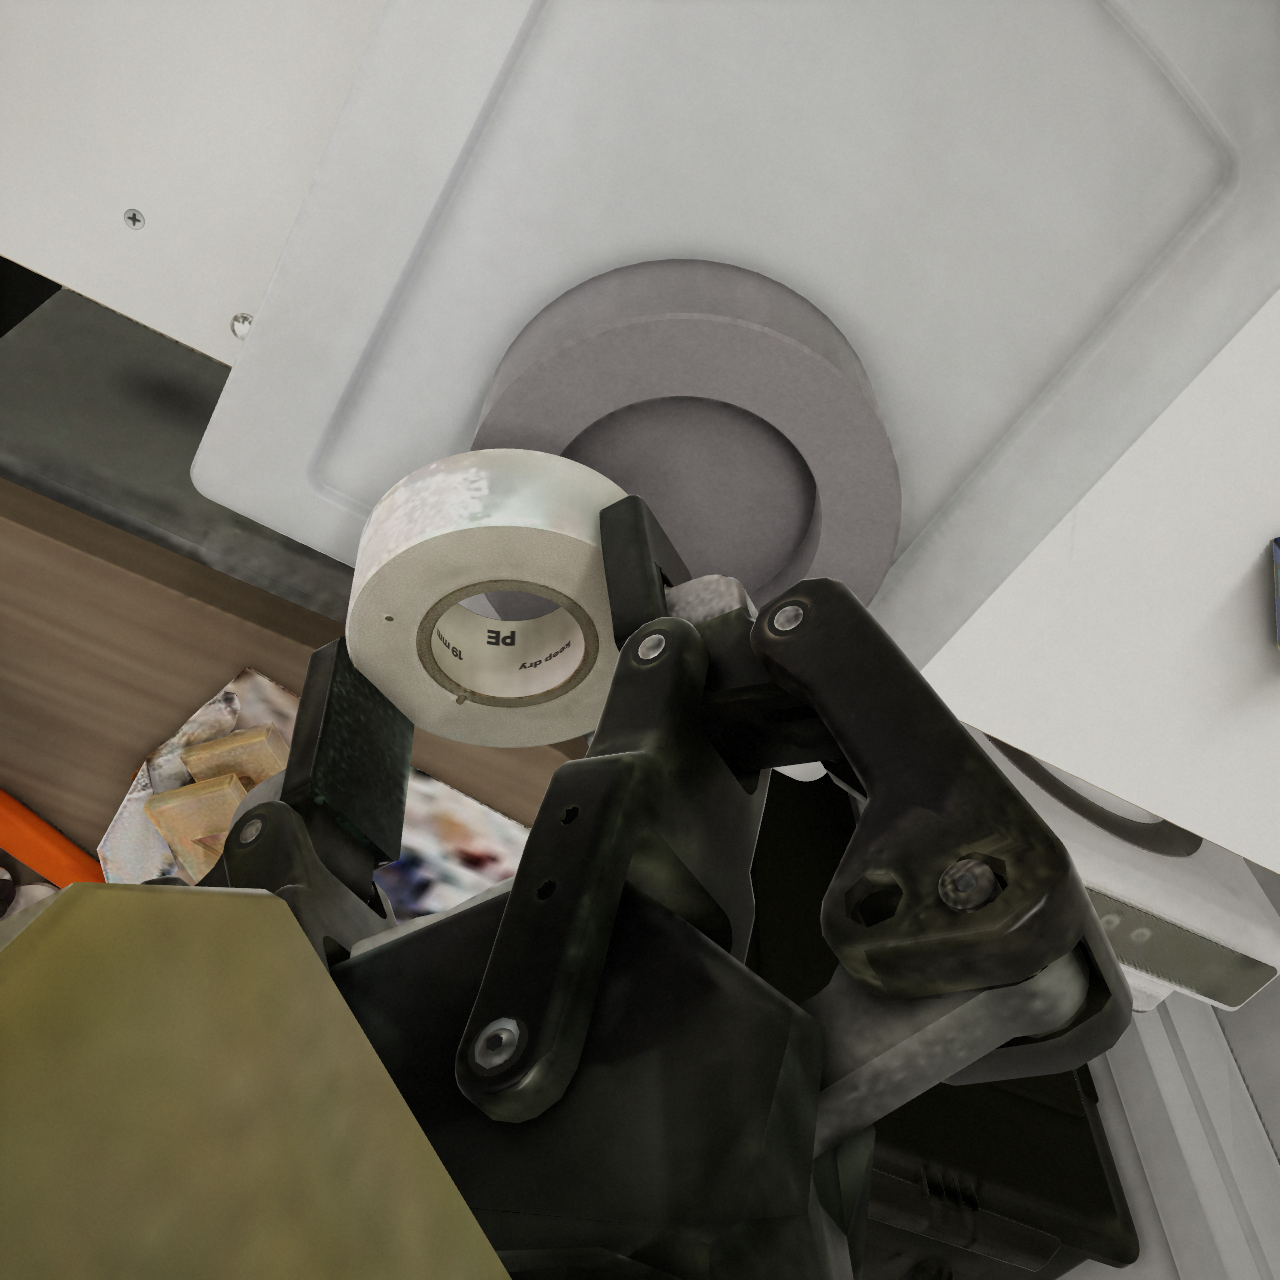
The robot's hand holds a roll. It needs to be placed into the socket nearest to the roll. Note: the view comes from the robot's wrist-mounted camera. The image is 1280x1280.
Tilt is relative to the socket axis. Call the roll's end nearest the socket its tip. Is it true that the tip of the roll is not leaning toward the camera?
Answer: No
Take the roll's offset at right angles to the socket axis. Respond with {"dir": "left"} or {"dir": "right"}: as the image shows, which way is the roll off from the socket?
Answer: {"dir": "left"}
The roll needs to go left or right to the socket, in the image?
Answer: Right
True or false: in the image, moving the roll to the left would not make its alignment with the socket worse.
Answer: False
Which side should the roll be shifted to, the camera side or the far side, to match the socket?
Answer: The far side, 5.1 mm.
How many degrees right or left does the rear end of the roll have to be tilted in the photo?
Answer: 5° left.
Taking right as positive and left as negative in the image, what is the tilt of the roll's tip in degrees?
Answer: -5°
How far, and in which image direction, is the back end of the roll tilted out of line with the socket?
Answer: 5° to the right
